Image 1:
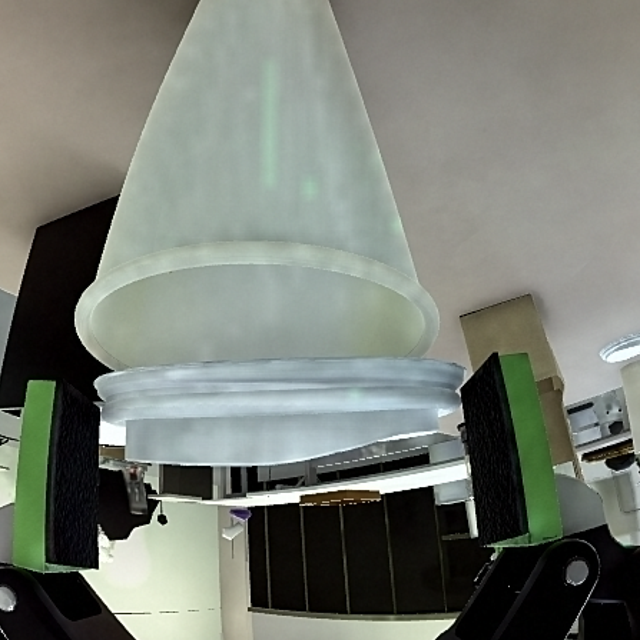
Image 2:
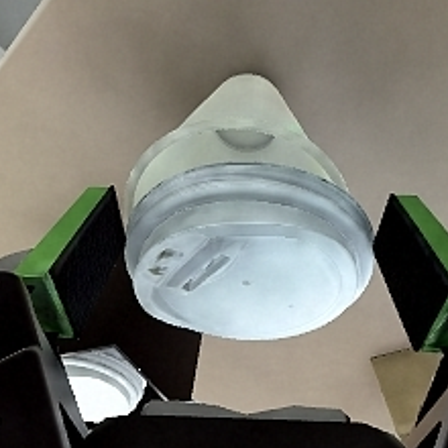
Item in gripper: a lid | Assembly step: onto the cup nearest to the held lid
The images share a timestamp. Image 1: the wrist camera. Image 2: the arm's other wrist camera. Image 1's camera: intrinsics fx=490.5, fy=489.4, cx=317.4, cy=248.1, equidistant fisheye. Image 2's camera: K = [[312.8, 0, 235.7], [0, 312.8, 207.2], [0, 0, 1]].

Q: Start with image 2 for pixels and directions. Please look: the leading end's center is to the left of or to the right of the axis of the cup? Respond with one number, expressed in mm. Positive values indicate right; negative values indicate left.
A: 5.3
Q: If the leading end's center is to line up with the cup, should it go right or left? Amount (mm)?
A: 5.3 mm left
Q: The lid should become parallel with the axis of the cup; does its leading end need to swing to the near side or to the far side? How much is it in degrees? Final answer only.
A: 10° to the far side
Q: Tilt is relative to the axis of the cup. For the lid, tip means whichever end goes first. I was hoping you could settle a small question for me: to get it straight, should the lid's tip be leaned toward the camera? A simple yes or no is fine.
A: No
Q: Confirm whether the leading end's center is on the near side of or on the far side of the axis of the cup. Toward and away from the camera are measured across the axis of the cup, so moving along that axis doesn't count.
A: Far side
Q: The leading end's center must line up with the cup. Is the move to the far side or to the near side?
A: Near side
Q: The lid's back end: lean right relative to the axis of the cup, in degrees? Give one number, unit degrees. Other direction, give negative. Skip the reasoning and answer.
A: 1
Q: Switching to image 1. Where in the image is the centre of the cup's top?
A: (258, 354)
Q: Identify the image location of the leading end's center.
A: (280, 392)
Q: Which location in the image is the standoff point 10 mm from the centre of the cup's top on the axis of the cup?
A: (258, 393)
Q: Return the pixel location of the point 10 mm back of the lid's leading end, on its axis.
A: (282, 431)
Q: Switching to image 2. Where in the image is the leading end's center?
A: (247, 260)
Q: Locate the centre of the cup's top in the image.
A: (235, 231)
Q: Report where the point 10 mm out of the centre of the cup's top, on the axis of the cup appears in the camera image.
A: (234, 248)
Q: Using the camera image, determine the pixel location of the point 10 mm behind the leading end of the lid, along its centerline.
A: (246, 282)
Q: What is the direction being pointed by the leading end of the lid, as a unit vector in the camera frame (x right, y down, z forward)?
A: [0.05, -0.68, 0.73]
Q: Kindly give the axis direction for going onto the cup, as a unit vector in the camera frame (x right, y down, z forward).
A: [0.06, -0.54, 0.84]
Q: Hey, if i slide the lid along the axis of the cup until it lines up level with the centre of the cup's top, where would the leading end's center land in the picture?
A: (247, 248)
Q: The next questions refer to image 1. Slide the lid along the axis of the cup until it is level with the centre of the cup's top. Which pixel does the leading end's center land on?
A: (279, 365)
